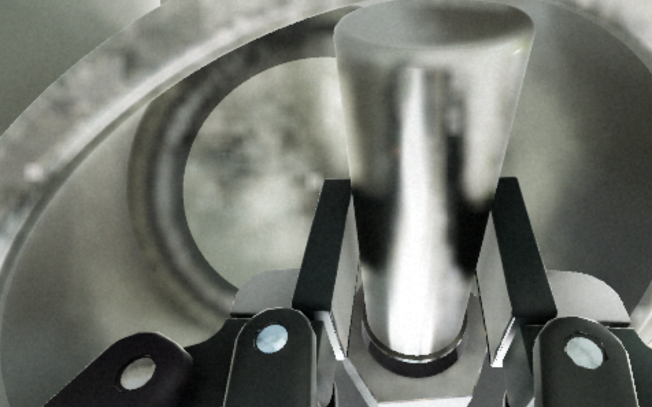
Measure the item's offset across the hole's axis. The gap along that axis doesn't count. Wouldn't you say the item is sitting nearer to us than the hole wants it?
No

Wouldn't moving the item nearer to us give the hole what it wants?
Yes

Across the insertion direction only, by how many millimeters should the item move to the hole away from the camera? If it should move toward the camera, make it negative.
-1.5 mm

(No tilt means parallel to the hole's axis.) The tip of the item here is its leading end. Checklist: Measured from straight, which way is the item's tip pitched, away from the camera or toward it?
The tip is pitched 6° toward the camera.

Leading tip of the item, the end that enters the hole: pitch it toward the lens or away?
Away

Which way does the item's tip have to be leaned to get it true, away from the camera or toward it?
Away
